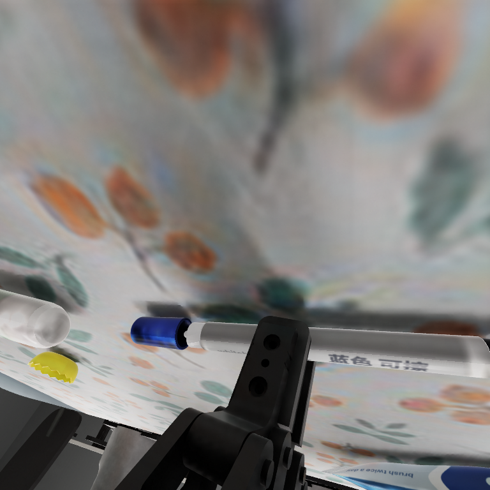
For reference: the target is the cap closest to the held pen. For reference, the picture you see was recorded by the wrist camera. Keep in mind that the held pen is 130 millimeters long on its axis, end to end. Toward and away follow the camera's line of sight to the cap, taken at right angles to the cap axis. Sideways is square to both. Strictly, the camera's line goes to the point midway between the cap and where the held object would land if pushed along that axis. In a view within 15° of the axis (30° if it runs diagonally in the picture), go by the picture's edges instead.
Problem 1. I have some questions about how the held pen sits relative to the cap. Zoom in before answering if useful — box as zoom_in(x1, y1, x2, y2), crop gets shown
zoom_in(130, 270, 250, 390)
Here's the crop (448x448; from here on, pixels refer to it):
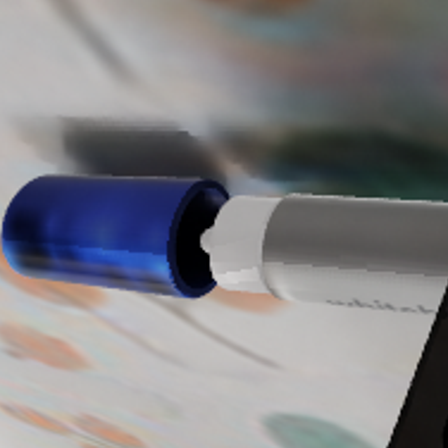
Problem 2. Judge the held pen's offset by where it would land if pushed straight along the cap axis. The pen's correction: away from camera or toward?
Away from the camera.
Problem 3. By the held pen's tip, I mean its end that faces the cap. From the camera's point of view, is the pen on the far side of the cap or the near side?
The near side
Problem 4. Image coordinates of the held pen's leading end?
[202, 239]
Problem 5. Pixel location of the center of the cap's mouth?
[204, 238]
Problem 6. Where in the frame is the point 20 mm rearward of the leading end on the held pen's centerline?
[328, 249]
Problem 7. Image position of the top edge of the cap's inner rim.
[212, 187]
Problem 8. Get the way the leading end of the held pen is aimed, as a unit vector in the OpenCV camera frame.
[-0.93, 0.06, 0.36]
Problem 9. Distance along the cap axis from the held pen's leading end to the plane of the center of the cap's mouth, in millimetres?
0.9 mm
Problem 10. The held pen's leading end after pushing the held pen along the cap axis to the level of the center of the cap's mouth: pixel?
[197, 239]
